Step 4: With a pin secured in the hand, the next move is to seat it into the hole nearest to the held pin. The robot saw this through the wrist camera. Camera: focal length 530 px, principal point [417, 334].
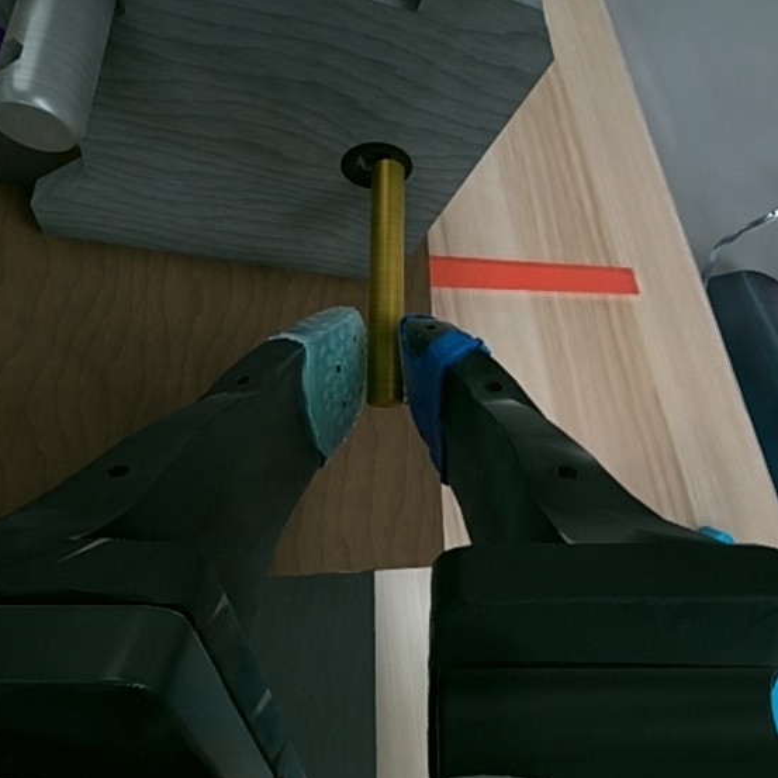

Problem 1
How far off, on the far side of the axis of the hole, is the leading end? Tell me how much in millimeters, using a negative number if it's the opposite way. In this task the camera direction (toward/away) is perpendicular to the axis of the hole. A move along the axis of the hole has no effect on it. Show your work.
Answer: Leading end at [387, 167], hole at [377, 166]
Gap along the axis ≈ 0.8 mm
Pushed straight in, it lands at [387, 164]
Its miss has a component of 2.0 px towards the camera
Scale that way ≈ 2.64 px/mm
Offset = 2.0 / 2.64 = 0.8 mm
Answer: -0.8
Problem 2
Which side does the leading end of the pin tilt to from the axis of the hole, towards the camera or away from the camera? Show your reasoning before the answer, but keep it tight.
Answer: Leading end at [387, 167]
50 mm back along its center line: [385, 362]
If it were straight, that would be at [387, 358]
The difference has a component of 4.1 px away from the camera
At about 1.46 px/mm, that's 4.1 / 1.46 = 2.8 mm
Its tail end leans asin(2.8 / 50) = 3° that way, so its leading end points towards the camera
Answer: towards
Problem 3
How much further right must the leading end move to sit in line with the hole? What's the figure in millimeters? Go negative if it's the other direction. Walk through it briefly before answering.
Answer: Leading end at [387, 167], hole at [377, 166]
Gap along the axis ≈ 0.8 mm
Pushed straight in, it lands at [387, 164]
Its miss has a component of 10.8 px right
Scale that way ≈ 4.02 px/mm
Offset = 10.8 / 4.02 = 2.7 mm
Answer: -2.7
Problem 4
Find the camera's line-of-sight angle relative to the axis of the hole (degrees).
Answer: 51
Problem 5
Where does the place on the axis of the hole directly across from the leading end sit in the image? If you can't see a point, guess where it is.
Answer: [377, 169]
